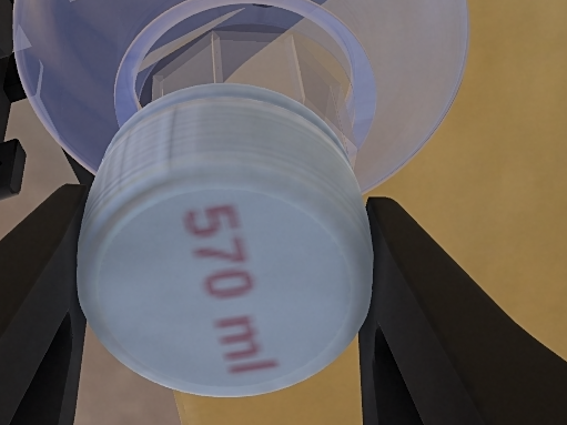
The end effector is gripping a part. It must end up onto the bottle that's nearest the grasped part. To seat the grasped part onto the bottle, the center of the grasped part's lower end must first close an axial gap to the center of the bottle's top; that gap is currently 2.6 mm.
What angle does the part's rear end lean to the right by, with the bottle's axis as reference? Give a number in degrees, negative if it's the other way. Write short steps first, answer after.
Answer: Leading end at [225, 193]
10 mm back along its center line: [224, 243]
If it were straight, that would be at [229, 248]
The difference has a component of 4.1 px to the left
At about 8.64 px/mm, that's 4.1 / 8.64 = 0.5 mm
Its rear end leans asin(0.5 / 10) = 3° that way, so its leading end points to the right
So: -3
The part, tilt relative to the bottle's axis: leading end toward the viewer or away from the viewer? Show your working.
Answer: If it were straight, the part would be seen about 39° from end-on
It's seen about 35° from end-on
Its rear end leans 39 - 35 = 4° toward the viewer, so its leading end points away from the viewer
So: away
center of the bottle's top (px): [251, 179]
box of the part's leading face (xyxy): [98, 80, 355, 293]
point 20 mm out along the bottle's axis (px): [262, 294]
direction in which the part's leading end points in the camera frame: [0.03, -0.44, 0.90]
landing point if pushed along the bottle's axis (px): [225, 180]
